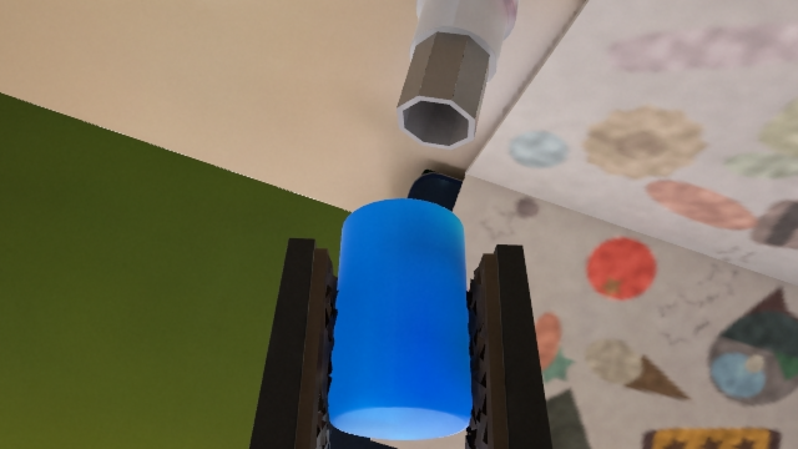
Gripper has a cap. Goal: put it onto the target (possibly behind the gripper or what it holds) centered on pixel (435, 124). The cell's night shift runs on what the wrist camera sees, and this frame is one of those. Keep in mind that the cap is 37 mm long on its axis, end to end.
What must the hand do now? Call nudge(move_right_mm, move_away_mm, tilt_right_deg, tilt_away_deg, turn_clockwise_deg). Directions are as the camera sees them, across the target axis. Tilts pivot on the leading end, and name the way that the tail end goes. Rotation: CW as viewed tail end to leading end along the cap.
nudge(0.7, 3.1, -12, 6, 0)
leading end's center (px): [403, 232]
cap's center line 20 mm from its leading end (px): [401, 327]
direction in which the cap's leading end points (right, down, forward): [0.02, -0.85, 0.53]
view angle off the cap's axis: 59 degrees
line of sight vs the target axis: 53 degrees
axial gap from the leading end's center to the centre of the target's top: 30 mm
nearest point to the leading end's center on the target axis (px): [404, 239]
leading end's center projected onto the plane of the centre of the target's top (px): [434, 114]
